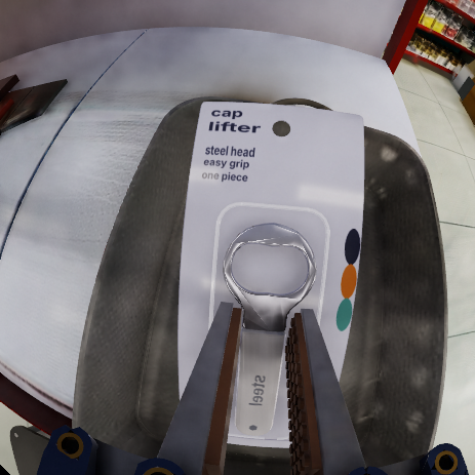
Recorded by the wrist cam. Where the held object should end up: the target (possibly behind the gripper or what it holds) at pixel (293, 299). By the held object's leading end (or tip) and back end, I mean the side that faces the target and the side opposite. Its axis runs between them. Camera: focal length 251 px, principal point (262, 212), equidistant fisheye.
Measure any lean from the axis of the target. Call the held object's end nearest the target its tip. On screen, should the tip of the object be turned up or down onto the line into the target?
down
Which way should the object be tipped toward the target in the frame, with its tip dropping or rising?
dropping
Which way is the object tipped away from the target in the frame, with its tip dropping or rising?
rising
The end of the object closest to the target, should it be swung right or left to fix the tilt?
It should be swung left.
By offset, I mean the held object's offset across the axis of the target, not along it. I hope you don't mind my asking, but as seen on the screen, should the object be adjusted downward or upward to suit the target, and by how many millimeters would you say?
Upward, 6.5 mm
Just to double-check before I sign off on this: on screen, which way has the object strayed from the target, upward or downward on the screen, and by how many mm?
Downward, 6.5 mm
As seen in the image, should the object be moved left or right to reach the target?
Right
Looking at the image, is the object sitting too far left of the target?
Yes
